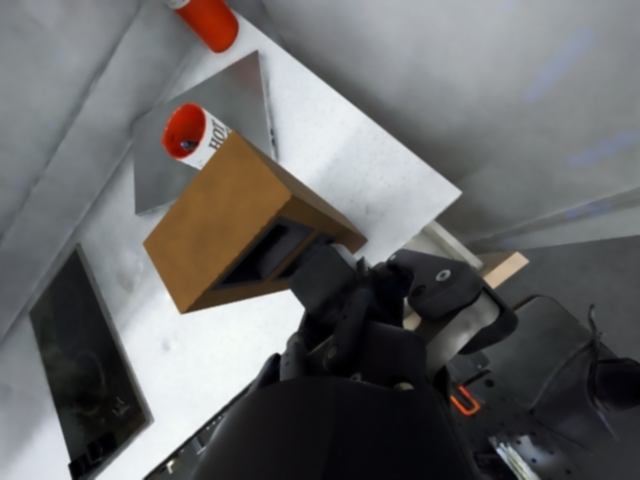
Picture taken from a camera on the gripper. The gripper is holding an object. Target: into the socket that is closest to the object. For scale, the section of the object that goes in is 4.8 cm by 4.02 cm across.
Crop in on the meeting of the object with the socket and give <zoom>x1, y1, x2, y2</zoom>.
<zoom>260, 200, 380, 320</zoom>
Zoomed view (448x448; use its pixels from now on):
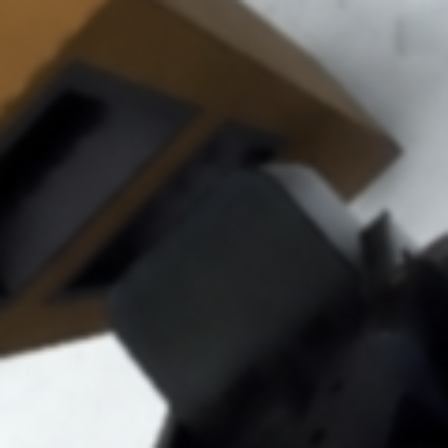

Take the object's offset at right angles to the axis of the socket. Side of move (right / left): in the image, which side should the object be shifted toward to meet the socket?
Left

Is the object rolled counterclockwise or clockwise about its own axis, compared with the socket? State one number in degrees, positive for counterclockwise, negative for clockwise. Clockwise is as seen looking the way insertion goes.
1.8

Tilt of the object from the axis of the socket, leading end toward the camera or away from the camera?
toward

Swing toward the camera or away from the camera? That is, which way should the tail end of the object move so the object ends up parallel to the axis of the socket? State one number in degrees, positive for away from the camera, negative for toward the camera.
-4.5

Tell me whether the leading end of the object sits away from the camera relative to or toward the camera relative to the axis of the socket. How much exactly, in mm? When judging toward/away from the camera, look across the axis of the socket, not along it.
Unclear from this view: somewhere between 12 mm toward and 2 mm away. I'd look again from closer, or from another side.

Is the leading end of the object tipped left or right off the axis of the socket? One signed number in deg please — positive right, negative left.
-0.1

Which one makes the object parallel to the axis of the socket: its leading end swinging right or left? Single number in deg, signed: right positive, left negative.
0.1

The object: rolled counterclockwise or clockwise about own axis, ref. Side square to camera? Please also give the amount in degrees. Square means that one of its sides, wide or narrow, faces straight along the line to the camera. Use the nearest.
17.9° counterclockwise

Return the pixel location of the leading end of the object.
x=200, y=220

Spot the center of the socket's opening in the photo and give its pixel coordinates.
x=177, y=216

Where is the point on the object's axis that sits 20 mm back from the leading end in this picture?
x=258, y=289

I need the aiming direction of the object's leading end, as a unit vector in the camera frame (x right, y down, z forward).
[-0.64, -0.74, 0.23]

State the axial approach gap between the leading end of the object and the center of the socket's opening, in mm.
6

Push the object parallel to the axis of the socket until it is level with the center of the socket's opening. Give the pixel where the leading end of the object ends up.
x=183, y=199
